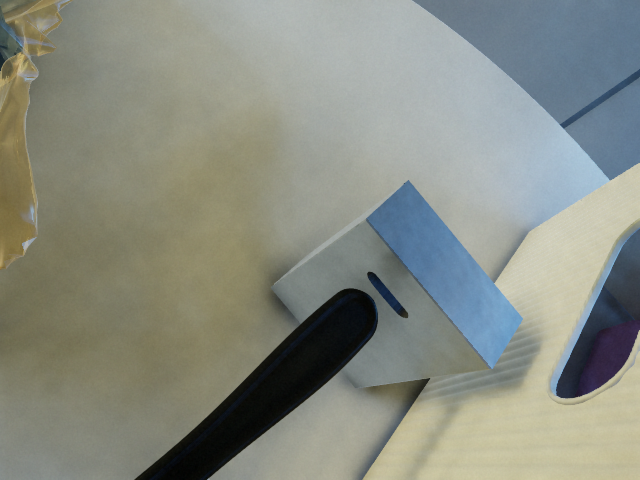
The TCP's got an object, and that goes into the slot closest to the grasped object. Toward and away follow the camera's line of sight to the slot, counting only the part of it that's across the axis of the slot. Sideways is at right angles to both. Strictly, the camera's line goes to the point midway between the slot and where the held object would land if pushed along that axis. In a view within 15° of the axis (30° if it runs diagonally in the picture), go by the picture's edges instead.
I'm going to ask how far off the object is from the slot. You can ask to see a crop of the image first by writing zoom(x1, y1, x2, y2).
zoom(260, 230, 500, 470)
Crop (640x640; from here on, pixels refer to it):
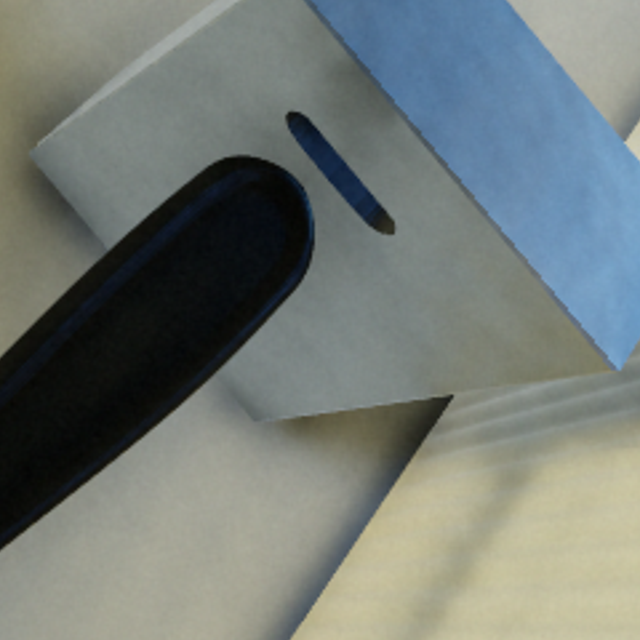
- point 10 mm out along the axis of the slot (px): (296, 220)
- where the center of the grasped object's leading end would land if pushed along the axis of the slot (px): (325, 152)
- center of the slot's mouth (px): (338, 174)
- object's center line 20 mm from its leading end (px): (194, 277)
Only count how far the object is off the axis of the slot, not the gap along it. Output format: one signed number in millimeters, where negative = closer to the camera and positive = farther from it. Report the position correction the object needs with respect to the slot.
1.7
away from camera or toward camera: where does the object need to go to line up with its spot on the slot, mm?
away from camera, 1.7 mm
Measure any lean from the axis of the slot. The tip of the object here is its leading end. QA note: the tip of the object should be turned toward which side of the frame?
Left
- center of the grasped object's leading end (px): (295, 184)
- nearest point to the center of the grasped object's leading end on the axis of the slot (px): (309, 206)
